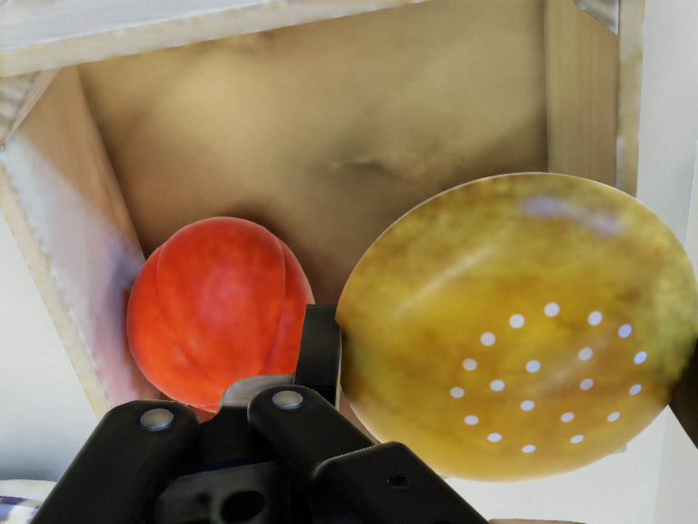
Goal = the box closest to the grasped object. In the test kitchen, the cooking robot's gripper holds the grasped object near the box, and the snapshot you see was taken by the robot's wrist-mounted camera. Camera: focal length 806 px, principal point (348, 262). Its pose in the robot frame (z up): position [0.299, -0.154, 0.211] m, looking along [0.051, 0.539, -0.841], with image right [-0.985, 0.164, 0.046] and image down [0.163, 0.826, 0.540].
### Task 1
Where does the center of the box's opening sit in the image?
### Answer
(342, 292)

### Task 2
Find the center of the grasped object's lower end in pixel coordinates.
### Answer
(509, 327)

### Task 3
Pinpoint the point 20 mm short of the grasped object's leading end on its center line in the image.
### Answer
(531, 392)

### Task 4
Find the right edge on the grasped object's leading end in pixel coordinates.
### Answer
(685, 294)

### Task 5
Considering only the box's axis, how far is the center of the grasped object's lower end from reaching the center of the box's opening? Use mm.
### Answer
20.0 mm

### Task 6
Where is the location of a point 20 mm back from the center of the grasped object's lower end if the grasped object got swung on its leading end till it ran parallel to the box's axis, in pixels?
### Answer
(533, 394)

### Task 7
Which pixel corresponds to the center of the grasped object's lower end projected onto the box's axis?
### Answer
(345, 348)

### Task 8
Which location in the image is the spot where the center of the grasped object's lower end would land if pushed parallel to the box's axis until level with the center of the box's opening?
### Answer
(490, 273)

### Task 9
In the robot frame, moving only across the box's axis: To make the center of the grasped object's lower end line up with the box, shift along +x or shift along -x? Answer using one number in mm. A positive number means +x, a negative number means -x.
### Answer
33.5

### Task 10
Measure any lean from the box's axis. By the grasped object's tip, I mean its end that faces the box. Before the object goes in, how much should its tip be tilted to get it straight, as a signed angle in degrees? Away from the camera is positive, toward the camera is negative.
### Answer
-1.6°

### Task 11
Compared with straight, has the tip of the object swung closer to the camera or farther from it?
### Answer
farther

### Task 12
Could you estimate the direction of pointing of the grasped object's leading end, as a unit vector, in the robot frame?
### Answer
[-0.02, 0.03, -1.00]

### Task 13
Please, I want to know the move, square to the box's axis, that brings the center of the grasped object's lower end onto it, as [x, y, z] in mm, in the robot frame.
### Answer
[33.5, -1.4, 0.0]

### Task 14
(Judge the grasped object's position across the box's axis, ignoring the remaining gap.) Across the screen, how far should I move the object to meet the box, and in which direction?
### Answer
33.4 mm to the left

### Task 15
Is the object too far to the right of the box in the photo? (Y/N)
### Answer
Y
